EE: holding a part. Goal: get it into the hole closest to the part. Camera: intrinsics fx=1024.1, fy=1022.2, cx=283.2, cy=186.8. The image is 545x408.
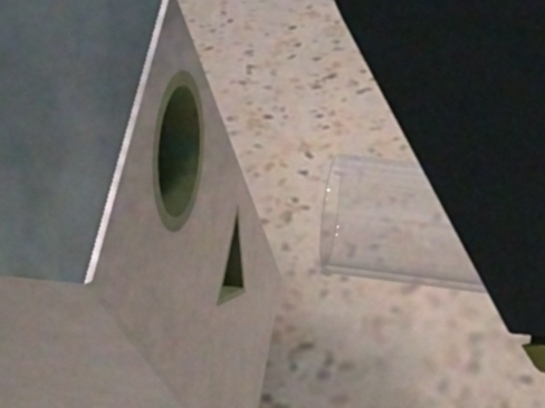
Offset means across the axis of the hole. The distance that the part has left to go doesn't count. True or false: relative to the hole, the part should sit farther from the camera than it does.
True
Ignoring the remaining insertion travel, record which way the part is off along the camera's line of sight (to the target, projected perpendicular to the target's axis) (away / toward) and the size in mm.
Toward, 7 mm
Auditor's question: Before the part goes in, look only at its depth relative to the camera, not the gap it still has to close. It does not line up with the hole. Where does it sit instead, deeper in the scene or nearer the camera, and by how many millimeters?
Nearer the camera, 7 mm
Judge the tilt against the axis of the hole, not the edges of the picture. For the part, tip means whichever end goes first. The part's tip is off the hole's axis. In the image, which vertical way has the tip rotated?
Up
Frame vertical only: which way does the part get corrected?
Toward the top
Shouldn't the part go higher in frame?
Yes
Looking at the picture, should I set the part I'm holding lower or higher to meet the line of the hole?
higher
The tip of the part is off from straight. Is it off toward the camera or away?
toward
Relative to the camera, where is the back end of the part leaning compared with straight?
Away from the camera
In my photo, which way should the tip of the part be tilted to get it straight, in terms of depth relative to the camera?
Away from the camera
